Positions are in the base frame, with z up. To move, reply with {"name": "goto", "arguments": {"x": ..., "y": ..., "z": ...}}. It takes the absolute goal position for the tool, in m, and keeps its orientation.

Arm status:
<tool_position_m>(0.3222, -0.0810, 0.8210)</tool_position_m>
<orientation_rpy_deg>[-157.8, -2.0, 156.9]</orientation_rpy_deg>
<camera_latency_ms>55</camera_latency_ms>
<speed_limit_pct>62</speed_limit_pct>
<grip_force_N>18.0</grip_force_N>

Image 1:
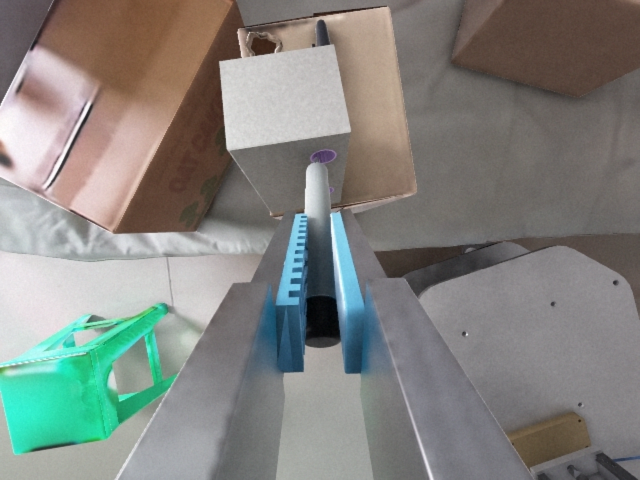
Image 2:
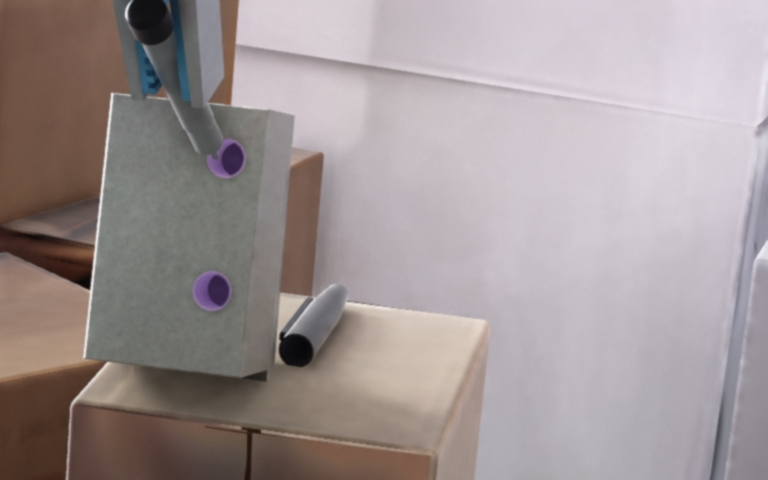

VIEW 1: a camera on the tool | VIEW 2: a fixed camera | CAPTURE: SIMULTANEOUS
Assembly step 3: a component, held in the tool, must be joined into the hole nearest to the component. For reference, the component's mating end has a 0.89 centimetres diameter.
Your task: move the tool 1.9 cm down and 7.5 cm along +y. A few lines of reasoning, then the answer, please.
Now at (0.3222, -0.0810, 0.8210)
Move by (0.0000, 0.0750, -0.0190)
x: 0.3222 + 0.0000 = 0.3222
y: -0.0810 + 0.0750 = -0.0060
z: 0.8210 - 0.0190 = 0.8020
=> {"name": "goto", "arguments": {"x": 0.3222, "y": -0.0060, "z": 0.8020}}
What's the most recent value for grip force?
18.0 N
